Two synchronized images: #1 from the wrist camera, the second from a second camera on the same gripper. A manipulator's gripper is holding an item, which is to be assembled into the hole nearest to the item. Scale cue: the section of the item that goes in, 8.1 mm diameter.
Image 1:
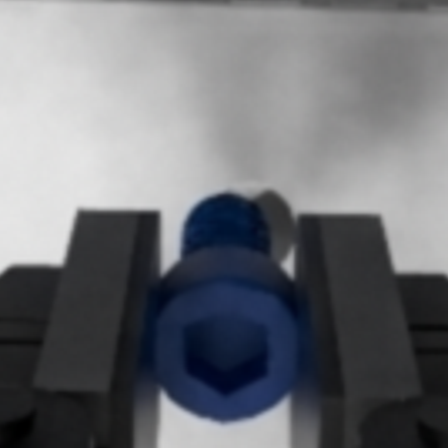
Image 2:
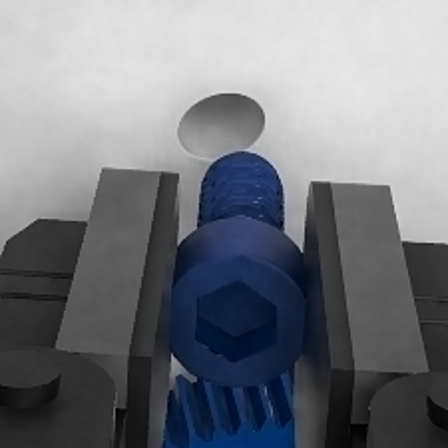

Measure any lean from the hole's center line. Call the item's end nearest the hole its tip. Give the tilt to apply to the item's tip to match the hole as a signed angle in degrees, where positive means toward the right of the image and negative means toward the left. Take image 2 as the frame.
-8°

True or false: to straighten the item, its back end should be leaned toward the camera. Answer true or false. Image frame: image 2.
false

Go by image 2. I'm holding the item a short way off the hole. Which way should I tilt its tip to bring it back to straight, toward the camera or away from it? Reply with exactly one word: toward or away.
toward

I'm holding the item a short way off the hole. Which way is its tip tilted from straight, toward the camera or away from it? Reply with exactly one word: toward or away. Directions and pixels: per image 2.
away
